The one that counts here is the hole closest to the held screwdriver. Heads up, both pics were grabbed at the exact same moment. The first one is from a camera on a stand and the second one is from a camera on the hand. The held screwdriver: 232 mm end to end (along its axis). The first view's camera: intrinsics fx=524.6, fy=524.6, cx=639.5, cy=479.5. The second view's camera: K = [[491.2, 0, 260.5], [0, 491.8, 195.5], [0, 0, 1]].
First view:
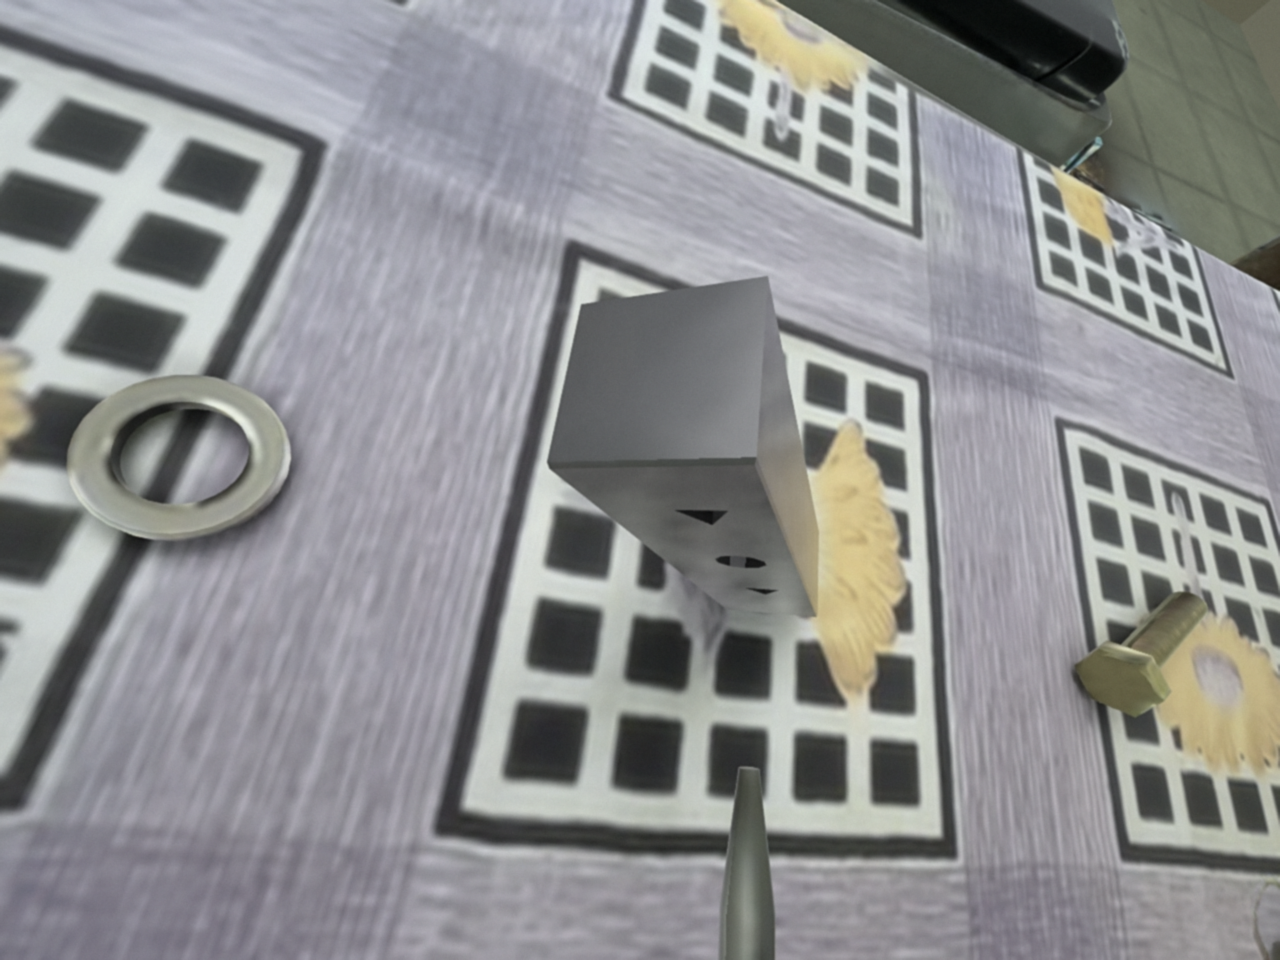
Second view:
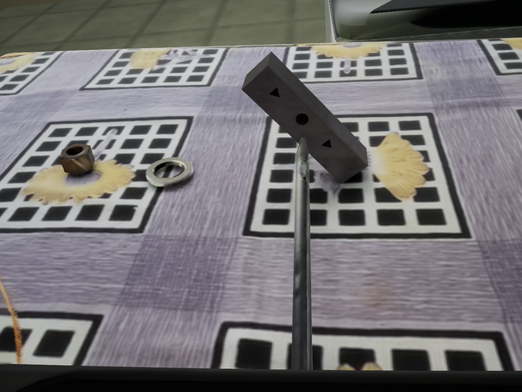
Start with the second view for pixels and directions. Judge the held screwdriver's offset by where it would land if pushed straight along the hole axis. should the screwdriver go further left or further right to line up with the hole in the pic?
further left
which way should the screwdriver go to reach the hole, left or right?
left
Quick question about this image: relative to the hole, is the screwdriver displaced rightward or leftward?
It's displaced rightward.
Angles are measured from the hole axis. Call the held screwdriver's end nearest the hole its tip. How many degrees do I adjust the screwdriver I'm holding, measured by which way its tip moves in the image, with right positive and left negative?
2°
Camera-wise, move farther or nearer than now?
Farther
